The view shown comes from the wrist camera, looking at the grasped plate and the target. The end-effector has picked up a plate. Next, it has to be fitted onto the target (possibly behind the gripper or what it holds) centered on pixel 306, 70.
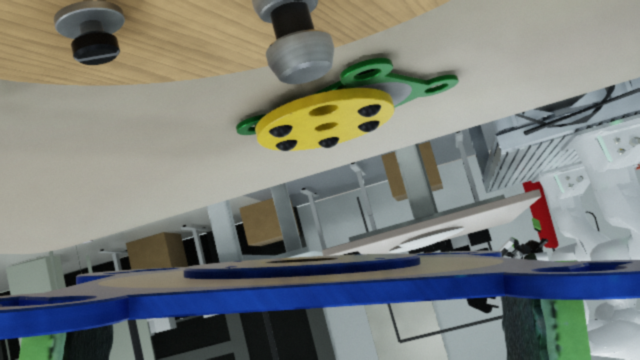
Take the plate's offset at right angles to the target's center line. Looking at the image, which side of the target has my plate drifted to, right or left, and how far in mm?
Left, 9.2 mm
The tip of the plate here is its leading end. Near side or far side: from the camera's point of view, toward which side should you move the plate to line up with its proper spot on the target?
Near side
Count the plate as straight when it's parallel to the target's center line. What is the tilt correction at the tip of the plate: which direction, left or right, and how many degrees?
Left, 12°
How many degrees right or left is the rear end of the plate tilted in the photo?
12° left.
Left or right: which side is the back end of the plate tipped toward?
Left
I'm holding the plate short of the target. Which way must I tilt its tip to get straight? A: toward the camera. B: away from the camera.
B
